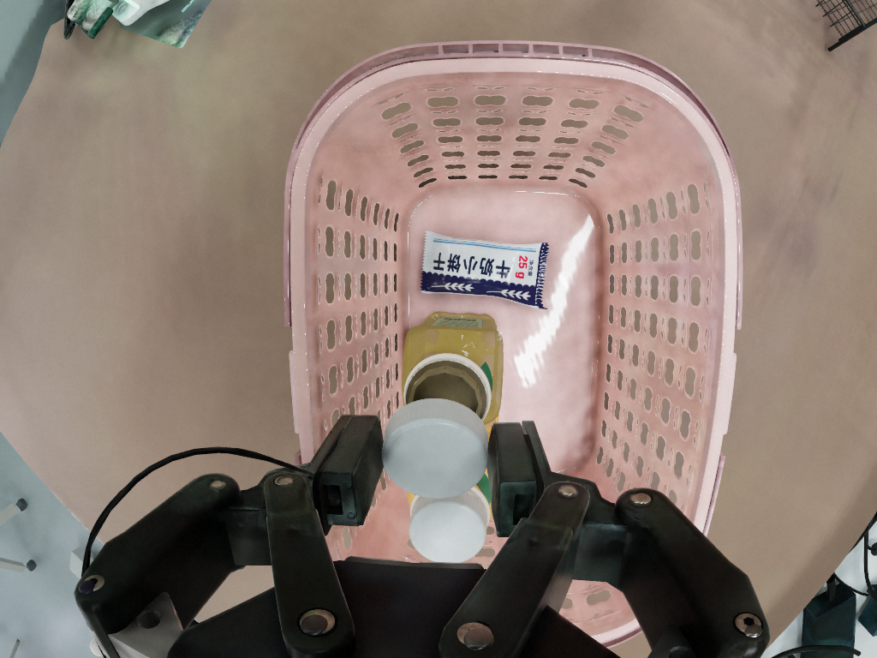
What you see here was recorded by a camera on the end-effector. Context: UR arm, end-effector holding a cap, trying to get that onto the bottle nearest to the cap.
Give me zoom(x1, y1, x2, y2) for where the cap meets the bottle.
zoom(300, 340, 530, 570)
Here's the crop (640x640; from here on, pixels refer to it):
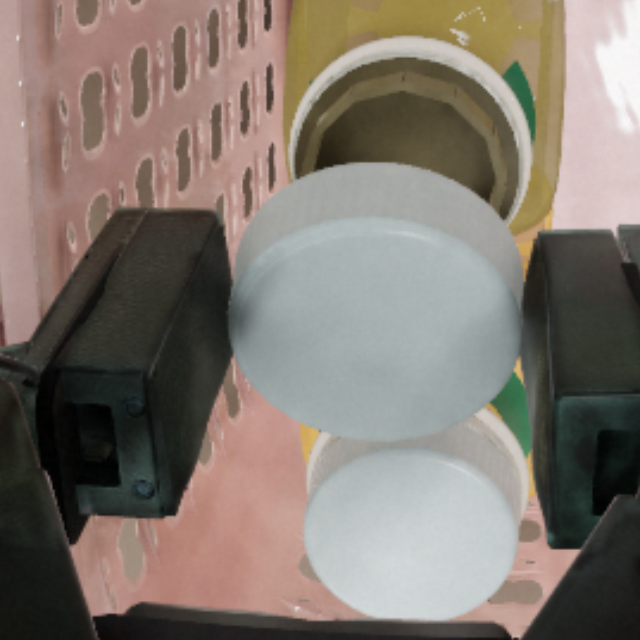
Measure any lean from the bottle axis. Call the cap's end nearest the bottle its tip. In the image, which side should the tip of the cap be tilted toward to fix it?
Right
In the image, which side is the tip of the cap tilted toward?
Left
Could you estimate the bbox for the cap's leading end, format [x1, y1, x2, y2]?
[236, 161, 522, 384]
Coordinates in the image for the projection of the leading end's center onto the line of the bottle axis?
(381, 257)
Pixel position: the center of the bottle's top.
(402, 183)
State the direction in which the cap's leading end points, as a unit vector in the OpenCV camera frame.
[0.05, -0.42, 0.91]
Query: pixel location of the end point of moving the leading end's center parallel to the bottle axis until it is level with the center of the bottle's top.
(400, 203)
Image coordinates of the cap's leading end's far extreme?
(345, 380)
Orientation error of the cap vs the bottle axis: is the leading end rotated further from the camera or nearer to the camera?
nearer
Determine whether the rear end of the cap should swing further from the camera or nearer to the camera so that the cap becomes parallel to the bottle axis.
nearer
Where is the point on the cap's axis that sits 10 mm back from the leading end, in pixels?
(374, 328)
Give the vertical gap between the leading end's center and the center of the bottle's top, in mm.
34.4 mm
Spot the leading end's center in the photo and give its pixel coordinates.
(379, 280)
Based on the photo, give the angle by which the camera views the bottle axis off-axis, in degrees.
17°
